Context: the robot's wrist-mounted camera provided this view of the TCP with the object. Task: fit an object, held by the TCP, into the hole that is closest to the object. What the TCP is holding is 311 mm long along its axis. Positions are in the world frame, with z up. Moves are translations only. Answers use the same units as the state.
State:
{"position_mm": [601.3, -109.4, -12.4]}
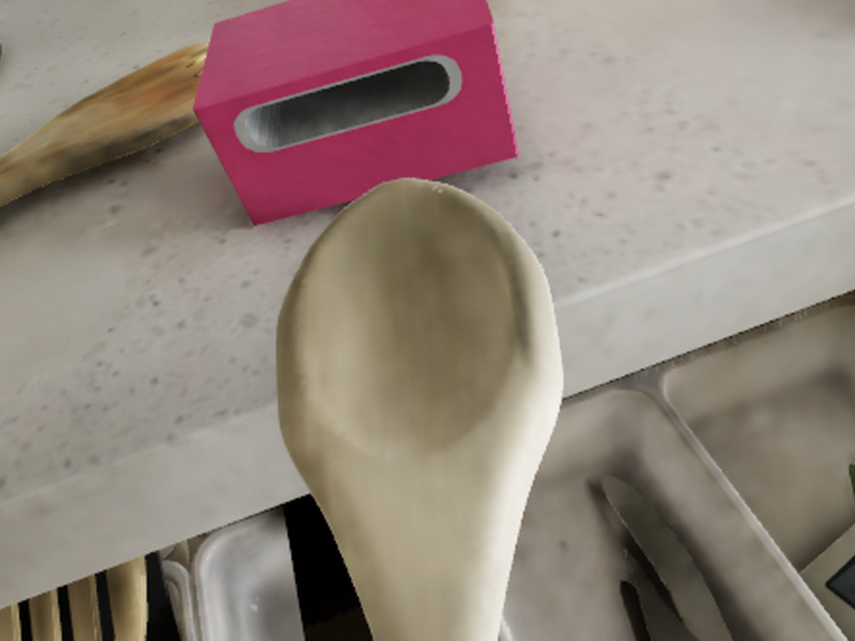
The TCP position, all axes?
[601.3, -109.4, -12.4]
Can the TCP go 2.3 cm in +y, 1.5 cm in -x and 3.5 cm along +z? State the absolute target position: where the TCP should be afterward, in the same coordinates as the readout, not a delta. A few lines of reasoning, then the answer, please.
Now at [601.3, -109.4, -12.4]
Move by [-15.0, 23.0, 35.0]
x: 601.3 - 15.0 = 586.3
y: -109.4 + 23.0 = -86.4
z: -12.4 + 35.0 = 22.6
Answer: [586.3, -86.4, 22.6]
